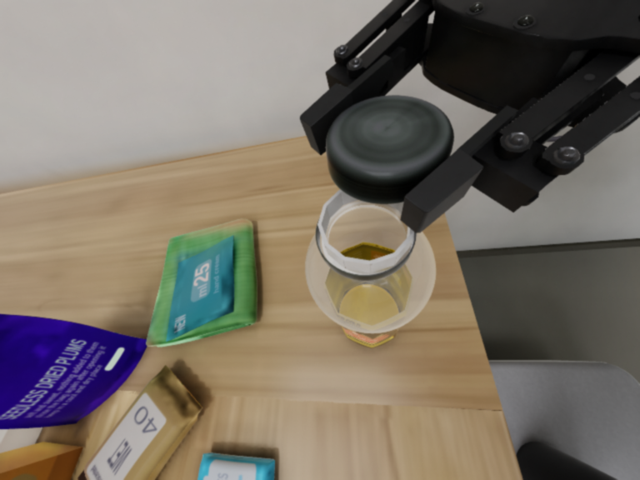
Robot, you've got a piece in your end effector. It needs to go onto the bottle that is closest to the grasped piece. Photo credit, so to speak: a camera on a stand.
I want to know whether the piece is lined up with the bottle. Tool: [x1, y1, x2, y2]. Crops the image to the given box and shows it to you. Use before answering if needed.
[300, 40, 550, 290]
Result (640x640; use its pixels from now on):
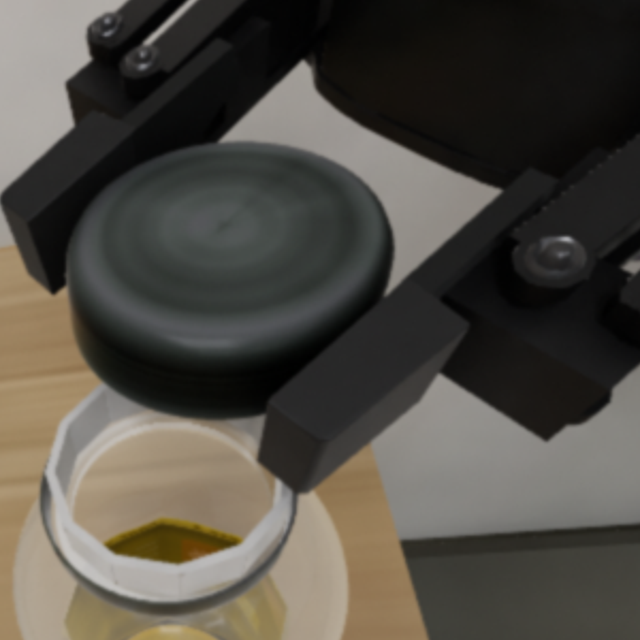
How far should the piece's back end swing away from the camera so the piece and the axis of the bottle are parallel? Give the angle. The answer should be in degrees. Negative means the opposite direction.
0
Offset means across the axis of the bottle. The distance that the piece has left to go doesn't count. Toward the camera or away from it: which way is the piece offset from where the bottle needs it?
Away
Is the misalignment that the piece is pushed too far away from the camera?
Yes
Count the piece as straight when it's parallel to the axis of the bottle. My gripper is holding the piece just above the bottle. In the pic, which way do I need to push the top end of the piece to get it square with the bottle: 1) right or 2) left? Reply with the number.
2
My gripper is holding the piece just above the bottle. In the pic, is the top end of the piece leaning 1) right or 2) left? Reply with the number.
1
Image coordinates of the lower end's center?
[213, 305]
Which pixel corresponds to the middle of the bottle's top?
[166, 459]
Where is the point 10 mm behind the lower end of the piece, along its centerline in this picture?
[220, 245]
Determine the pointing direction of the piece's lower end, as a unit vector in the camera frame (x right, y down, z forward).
[0.16, 0.46, 0.87]
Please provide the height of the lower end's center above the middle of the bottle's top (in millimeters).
8.7 mm
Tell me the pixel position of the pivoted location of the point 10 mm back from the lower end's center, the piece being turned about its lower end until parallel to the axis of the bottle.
[217, 246]
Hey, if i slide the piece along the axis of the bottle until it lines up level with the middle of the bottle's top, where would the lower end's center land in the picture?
[210, 347]
